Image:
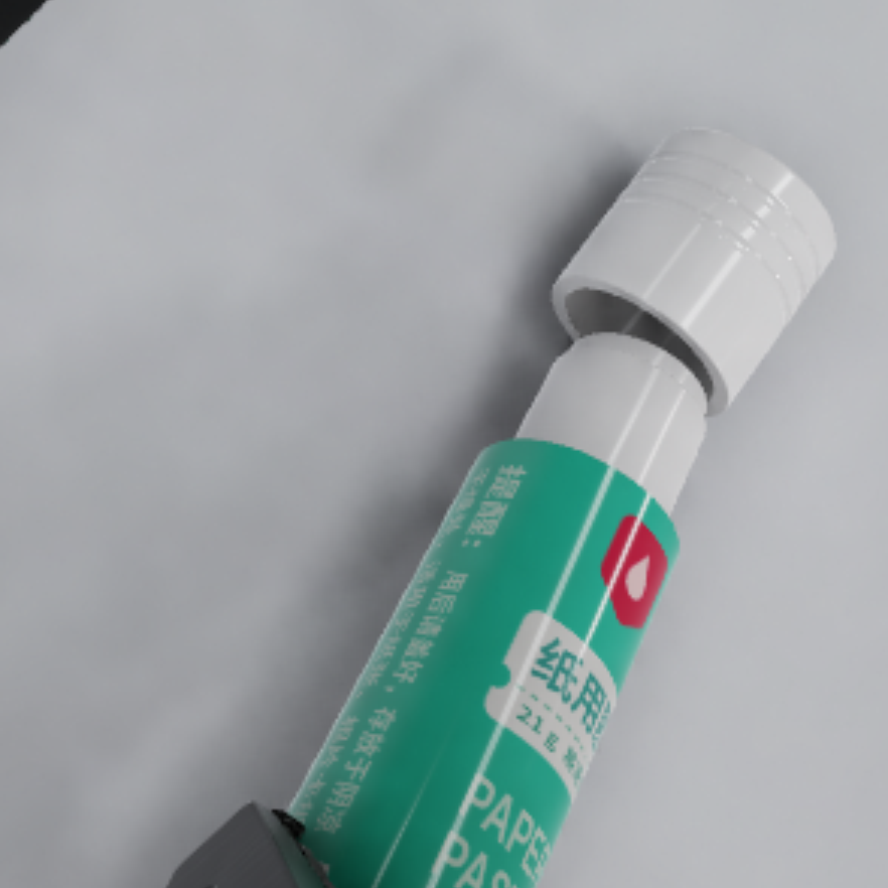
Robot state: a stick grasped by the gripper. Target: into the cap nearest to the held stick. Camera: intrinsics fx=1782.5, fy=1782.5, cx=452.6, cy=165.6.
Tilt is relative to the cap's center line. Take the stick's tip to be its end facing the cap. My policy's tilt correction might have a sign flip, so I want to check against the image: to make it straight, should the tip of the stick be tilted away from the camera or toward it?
The tip should be tilted toward the camera.
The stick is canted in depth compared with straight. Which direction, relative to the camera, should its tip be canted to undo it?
Toward the camera
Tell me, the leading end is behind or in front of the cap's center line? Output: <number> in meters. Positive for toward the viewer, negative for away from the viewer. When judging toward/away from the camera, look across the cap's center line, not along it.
-0.001
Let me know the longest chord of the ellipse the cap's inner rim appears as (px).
177
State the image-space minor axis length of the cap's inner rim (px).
67
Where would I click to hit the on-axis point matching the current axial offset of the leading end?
[621, 370]
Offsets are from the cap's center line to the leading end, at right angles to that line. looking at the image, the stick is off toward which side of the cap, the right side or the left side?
the right side
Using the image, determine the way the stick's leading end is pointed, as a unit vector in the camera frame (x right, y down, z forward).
[0.42, -0.67, 0.61]
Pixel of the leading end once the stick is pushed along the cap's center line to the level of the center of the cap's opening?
[652, 361]
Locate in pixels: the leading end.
[636, 383]
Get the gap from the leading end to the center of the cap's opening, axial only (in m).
0.003
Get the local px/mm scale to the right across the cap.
8.5
